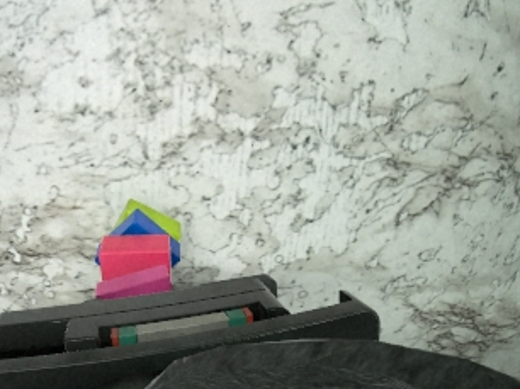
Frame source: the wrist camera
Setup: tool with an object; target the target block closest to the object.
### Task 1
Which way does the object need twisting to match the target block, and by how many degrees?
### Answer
Clockwise, 12°
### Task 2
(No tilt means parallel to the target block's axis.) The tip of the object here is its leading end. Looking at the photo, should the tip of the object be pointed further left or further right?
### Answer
It should be pointed further right.
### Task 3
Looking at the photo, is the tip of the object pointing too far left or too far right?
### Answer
It's pointing too far left.
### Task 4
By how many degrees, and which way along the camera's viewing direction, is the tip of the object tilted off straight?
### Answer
15° away from the camera
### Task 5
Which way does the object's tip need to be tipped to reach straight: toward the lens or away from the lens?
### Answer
Toward the lens, by 15°.
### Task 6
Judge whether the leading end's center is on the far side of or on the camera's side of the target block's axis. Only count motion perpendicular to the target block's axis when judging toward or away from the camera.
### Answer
far side
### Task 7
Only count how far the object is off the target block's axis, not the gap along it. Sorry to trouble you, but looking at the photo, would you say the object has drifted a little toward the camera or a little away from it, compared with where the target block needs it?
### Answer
away
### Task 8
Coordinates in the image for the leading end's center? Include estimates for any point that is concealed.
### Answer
[140, 305]
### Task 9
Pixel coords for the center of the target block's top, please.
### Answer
[135, 280]
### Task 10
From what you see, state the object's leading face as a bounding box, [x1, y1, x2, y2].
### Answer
[95, 263, 182, 343]
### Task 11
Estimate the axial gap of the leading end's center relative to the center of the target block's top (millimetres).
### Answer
12.1 mm
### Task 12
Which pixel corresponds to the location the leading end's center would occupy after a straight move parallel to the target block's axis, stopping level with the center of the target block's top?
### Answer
[142, 288]
